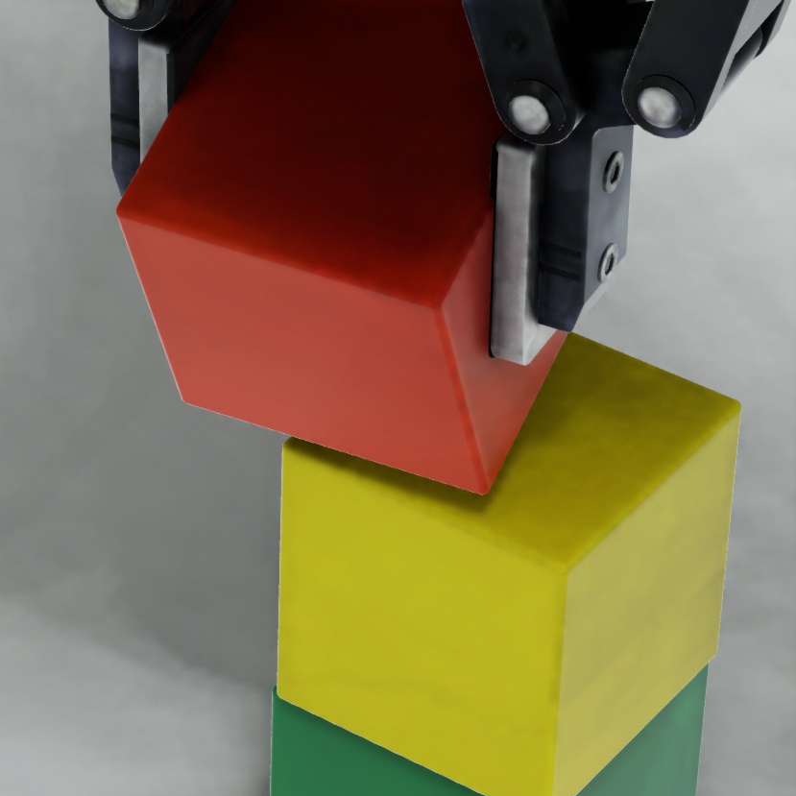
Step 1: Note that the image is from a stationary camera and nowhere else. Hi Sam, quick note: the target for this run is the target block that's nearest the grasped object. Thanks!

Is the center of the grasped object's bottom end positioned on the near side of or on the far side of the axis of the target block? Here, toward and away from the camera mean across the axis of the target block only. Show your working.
Lower end at [402, 315], target block at [513, 421]
Gap along the axis ≈ 14.6 mm
Pushed straight on, it lands at [398, 395]
Its miss has a component of 19.4 px to the far side
Scale that way ≈ 4.09 px/mm
Offset = 19.4 / 4.09 = 4.7 mm
Answer: far side
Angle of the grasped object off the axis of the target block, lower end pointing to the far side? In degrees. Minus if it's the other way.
21
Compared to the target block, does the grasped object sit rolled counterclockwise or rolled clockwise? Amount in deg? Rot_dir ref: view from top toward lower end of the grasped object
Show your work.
Across its lower end, its midline runs from [251, 271] to [556, 361]
Matched to the target block, that would run from [263, 252] to [544, 380]
So it's rolled about 8° counterclockwise
Answer: counterclockwise, 8°
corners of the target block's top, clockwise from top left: [277, 442], [465, 283], [746, 400], [565, 570]
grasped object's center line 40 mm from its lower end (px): [358, 155]
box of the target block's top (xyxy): [277, 283, 746, 570]
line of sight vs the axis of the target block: 53°
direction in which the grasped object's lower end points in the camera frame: [0.19, 0.53, 0.83]
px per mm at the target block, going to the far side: 4.1
